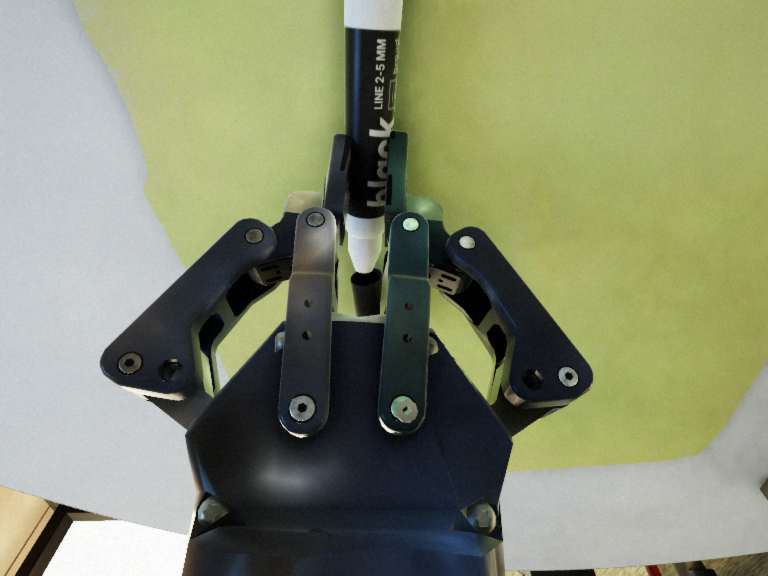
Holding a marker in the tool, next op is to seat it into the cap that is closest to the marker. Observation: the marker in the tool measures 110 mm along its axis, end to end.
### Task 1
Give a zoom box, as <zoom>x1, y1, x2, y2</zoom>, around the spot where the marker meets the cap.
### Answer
<zoom>270, 170, 440, 340</zoom>
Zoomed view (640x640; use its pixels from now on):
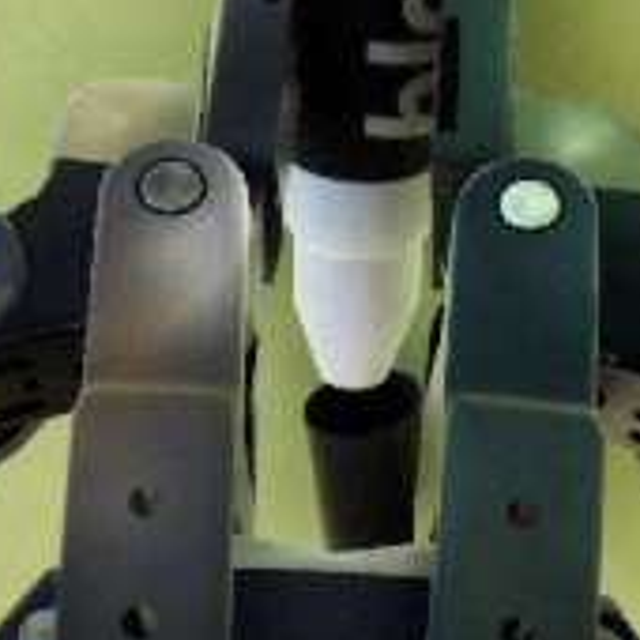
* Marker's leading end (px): (353, 370)
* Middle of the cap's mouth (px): (362, 403)
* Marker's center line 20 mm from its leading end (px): (359, 219)
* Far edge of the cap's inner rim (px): (356, 373)
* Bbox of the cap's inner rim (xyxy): [304, 370, 421, 437]
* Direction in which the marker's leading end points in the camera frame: [-0.06, 0.82, 0.57]
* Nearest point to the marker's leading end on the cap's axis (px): (353, 361)
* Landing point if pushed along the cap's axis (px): (363, 412)
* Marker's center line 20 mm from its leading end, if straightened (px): (318, 220)
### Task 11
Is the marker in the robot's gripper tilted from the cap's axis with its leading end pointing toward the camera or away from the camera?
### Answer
Away
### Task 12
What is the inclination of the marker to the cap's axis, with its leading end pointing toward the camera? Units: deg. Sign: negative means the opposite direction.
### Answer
-3
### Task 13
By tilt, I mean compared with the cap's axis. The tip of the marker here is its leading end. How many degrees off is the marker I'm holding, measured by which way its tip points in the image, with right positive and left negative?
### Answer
-13°
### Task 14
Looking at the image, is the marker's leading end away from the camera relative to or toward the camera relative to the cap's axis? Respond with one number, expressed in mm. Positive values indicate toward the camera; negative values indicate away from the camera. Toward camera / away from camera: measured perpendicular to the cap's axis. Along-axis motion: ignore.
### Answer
+2.1
